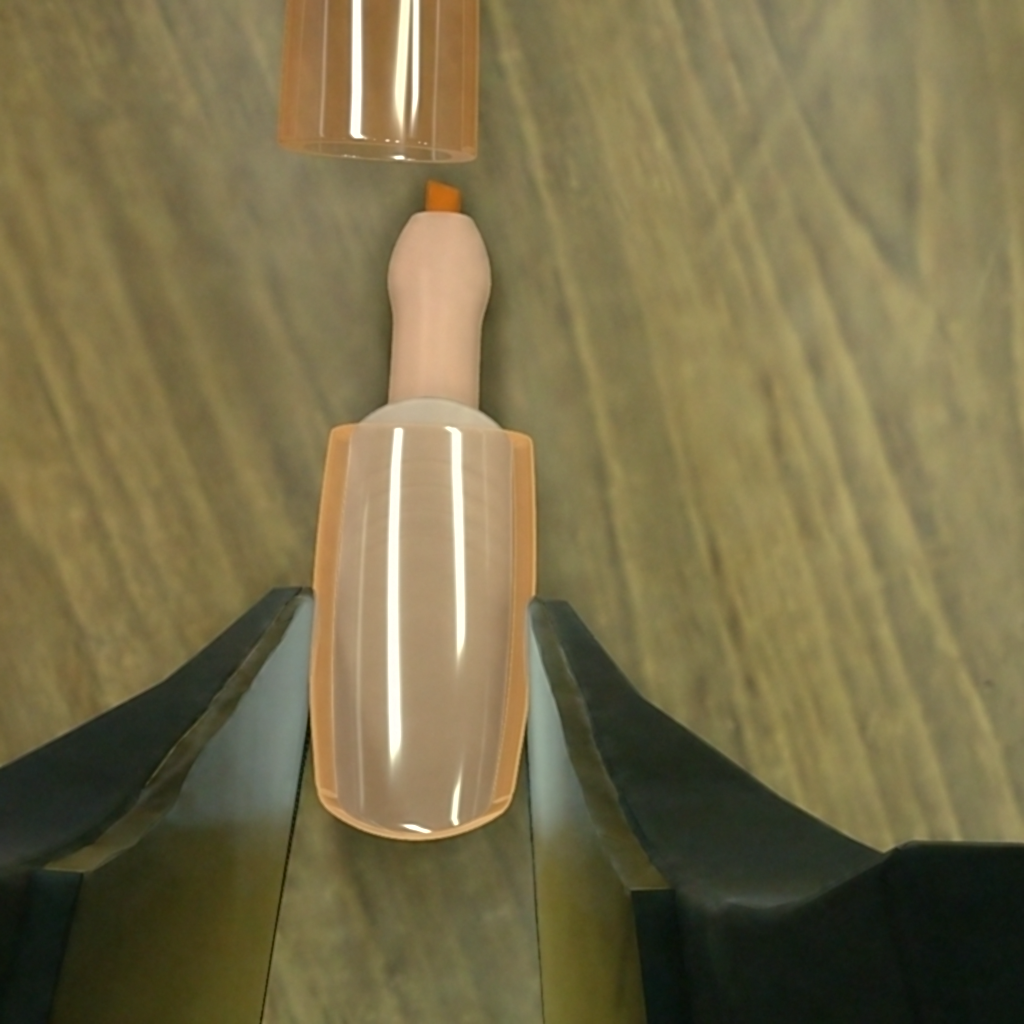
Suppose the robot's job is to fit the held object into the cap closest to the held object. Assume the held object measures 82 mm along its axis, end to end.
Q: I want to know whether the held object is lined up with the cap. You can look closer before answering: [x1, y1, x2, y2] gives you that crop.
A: [150, 30, 600, 480]
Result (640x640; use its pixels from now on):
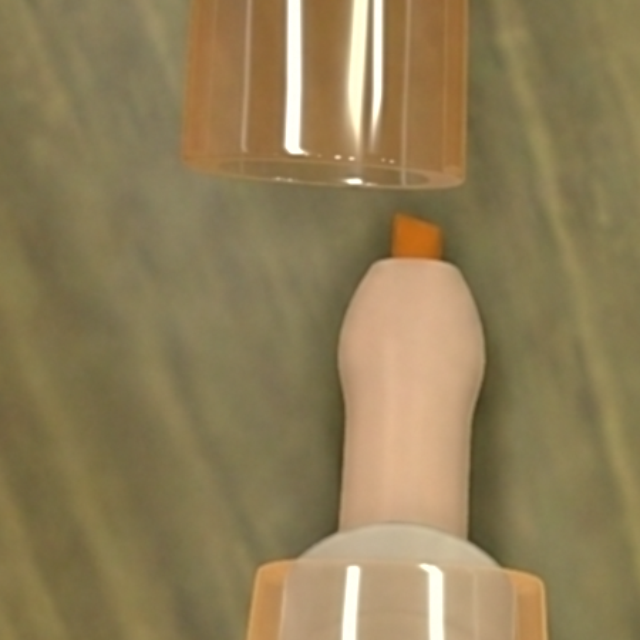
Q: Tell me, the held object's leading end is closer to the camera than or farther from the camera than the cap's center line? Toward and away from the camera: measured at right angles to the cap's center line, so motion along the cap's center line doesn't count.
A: Farther
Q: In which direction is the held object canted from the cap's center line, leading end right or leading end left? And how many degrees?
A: 1 deg right
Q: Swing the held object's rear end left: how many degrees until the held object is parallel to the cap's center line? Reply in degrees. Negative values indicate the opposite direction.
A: -1
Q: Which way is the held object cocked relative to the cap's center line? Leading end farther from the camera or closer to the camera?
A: Farther
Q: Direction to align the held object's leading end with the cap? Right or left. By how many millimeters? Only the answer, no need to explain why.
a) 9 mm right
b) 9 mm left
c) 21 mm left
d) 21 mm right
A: b
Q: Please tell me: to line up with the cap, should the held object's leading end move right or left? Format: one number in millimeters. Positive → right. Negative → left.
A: -9
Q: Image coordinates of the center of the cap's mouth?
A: x=323, y=173
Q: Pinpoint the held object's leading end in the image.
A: x=417, y=215
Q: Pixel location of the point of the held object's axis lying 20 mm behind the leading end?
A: x=408, y=429
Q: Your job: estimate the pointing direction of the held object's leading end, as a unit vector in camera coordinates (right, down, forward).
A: [0.03, -0.99, 0.14]
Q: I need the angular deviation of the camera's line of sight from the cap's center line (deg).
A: 82
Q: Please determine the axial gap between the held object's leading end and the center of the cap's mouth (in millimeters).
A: 3
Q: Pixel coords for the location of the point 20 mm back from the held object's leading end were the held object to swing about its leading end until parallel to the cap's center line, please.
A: x=408, y=439
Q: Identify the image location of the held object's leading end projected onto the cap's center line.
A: x=322, y=207
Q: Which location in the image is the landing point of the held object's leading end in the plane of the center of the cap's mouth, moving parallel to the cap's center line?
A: x=419, y=182
